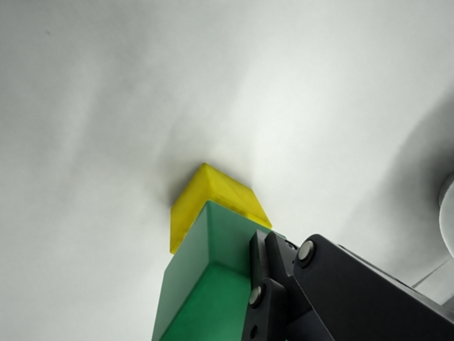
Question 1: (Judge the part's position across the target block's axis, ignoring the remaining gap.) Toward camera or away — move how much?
9.5 mm away from the camera.

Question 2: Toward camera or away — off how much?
9.5 mm toward the camera.

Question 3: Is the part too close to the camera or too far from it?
Too close

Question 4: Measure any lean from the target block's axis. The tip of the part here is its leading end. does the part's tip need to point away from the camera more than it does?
no

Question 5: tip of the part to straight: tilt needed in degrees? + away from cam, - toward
-8°

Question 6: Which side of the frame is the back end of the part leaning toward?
Left

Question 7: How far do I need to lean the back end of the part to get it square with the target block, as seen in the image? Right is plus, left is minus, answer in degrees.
4°

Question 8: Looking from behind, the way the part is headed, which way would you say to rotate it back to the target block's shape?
Clockwise.
